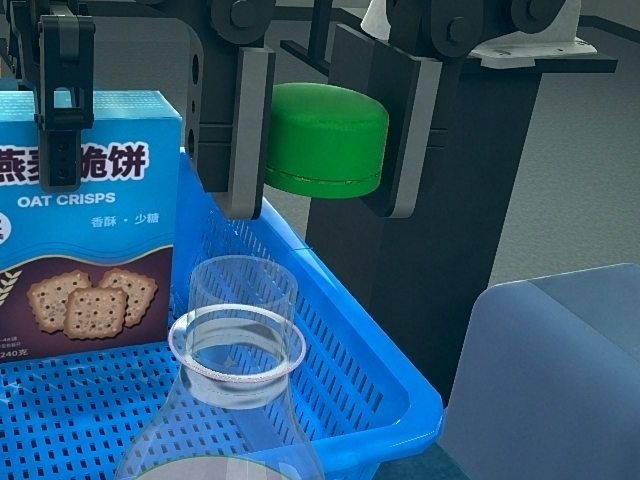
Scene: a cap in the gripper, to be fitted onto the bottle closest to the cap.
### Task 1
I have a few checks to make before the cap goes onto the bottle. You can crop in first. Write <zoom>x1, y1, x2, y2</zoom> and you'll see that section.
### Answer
<zoom>120, 30, 460, 370</zoom>
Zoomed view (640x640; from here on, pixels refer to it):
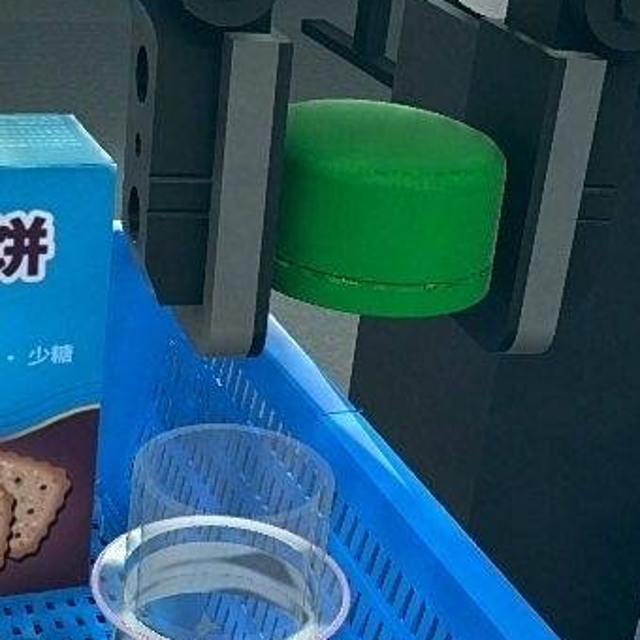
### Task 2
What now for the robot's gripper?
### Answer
Move the cap 13 mm to the left and 8 mm nearer to the camera. Then push it straight on.
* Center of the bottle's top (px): (234, 471)
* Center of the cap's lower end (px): (364, 267)
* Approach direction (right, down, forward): [-0.14, 0.89, 0.44]
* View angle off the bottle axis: 61°
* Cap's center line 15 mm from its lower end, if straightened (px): (381, 149)
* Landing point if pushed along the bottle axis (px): (337, 453)
